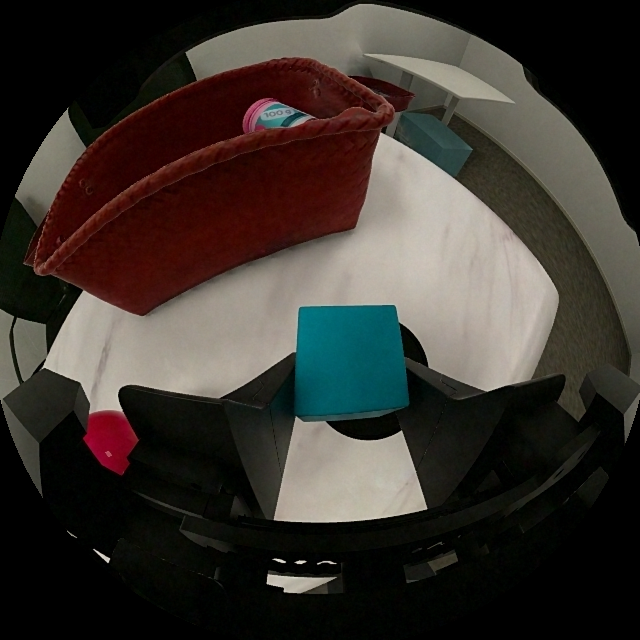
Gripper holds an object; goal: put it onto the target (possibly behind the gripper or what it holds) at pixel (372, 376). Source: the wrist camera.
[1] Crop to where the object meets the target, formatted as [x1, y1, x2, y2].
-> [170, 220, 470, 520]
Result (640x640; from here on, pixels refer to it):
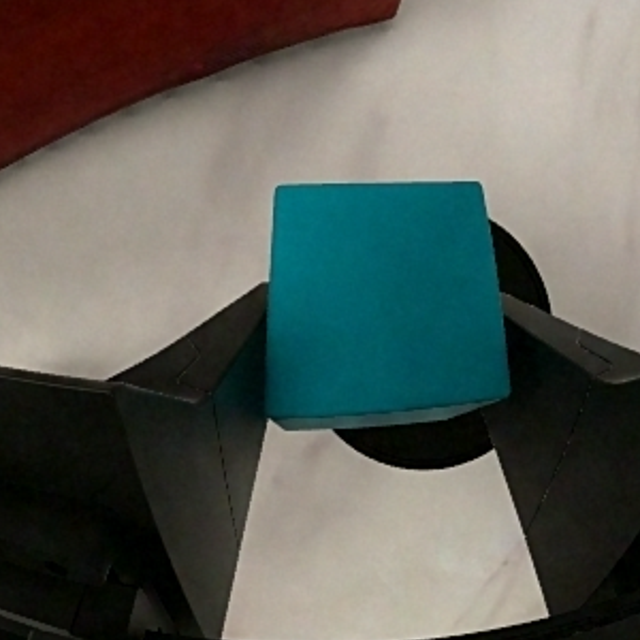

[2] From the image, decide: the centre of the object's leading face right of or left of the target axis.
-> Left
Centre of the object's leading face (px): (366, 342)
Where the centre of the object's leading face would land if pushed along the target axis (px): (354, 338)

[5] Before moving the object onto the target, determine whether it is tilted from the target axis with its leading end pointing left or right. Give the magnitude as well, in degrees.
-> Left, 1°
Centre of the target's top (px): (432, 334)
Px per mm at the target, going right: 3.0

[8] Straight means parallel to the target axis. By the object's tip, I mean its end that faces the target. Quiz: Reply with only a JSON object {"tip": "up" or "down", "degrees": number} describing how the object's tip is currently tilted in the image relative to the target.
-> {"tip": "down", "degrees": 16}

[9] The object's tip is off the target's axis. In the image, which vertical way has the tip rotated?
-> Down
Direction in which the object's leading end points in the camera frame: [-0.03, 0.48, 0.87]
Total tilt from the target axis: 16°
